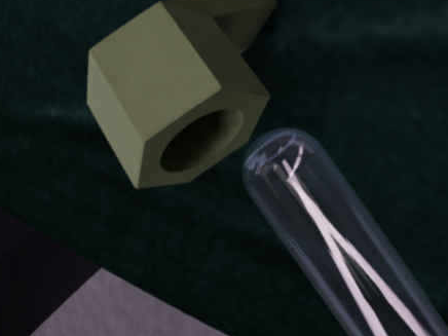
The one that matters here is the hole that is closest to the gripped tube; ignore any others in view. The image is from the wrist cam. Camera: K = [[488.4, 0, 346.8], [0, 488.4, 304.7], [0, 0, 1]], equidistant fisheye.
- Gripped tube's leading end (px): (261, 137)
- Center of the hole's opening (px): (202, 141)
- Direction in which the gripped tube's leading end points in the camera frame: [-0.57, -0.81, -0.08]
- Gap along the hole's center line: 10.8 mm
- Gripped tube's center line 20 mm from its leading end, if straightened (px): (312, 209)
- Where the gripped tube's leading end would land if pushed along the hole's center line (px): (236, 102)
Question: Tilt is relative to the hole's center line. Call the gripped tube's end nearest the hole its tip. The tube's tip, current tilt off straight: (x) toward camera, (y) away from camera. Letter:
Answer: x
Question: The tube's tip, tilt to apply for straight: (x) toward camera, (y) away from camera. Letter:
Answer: y
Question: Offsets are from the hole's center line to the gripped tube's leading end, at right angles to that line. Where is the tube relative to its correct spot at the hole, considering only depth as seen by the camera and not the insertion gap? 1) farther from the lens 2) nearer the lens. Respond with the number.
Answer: 2
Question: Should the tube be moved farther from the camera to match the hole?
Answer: Yes
